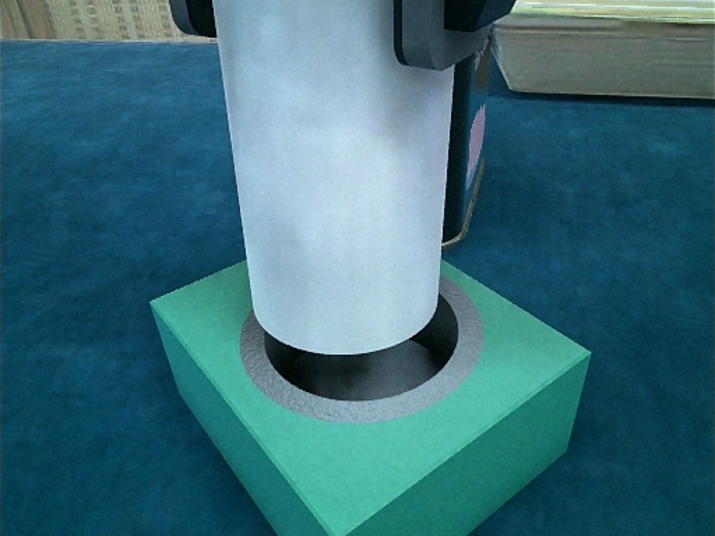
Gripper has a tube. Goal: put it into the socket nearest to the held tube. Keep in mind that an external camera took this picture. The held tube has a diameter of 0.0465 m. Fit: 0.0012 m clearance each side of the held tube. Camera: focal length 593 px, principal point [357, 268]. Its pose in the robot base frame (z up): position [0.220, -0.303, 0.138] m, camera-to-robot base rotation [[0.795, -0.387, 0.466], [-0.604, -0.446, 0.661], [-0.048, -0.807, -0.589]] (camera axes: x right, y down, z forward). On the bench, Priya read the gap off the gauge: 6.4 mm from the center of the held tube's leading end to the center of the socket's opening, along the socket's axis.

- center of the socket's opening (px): [361, 327]
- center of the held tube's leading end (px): [345, 294]
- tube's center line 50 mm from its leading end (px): [339, 97]
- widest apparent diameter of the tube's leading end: 184 px
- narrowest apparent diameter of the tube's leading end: 106 px
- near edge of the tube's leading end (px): [349, 355]
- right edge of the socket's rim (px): [457, 320]
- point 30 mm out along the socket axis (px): [355, 226]
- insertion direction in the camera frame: [0.05, 0.81, 0.59]
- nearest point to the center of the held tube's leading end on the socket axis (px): [359, 307]
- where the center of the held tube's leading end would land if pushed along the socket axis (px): [347, 313]
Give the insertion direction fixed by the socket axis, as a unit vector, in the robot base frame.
[0.00, 0.00, -1.00]
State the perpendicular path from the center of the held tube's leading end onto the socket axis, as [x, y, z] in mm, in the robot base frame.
[-0.4, -6.5, 0.0]
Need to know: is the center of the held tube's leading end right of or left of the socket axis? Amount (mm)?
left, 3.3 mm
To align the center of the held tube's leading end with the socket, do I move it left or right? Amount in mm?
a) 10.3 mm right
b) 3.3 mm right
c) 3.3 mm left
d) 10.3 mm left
b
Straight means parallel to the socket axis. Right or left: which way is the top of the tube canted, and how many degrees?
Right, 2 degrees
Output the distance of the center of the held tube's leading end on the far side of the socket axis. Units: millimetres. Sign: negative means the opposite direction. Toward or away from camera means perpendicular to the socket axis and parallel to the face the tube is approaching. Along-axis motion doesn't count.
+5.6
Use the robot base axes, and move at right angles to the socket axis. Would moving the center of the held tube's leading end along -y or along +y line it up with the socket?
-y
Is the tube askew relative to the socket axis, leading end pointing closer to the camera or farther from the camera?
closer
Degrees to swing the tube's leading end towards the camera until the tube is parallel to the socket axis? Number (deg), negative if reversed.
-3
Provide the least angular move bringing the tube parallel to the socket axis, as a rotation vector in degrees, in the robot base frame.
[2, -4, 0]
